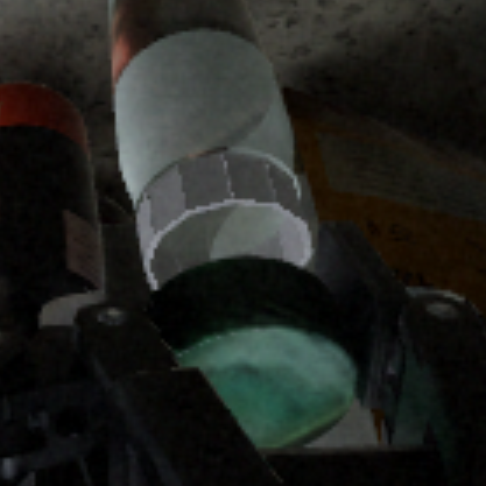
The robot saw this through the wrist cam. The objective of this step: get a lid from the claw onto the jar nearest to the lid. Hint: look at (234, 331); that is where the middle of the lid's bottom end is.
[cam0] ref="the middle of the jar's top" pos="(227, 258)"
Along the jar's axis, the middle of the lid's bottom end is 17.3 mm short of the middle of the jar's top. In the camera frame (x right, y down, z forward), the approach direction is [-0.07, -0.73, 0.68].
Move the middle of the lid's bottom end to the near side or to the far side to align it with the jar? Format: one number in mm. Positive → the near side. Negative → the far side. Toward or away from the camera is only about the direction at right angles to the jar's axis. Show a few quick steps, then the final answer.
Leading end at (234, 331), jar at (227, 258)
Gap along the axis ≈ 17.3 mm
Pushed straight on, it lands at (220, 265)
Its miss has a component of 4.9 px to the far side
Scale that way ≈ 2.98 px/mm
Offset = 4.9 / 2.98 = 1.6 mm
=> +1.6

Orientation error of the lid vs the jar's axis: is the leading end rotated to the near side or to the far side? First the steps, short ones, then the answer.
Leading end at (234, 331)
10 mm back along its center line: (243, 370)
If it were straight, that would be at (243, 373)
The difference has a component of 3.2 px to the near side
At about 2.81 px/mm, that's 3.2 / 2.81 = 1.1 mm
Its back end leans asin(1.1 / 10) = 6° that way, so its leading end points to the far side
=> far side
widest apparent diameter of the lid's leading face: 207 px
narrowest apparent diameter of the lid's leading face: 139 px
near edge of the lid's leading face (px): (218, 256)
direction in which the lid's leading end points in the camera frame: [-0.05, -0.65, 0.76]
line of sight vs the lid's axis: 49°
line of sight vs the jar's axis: 50°
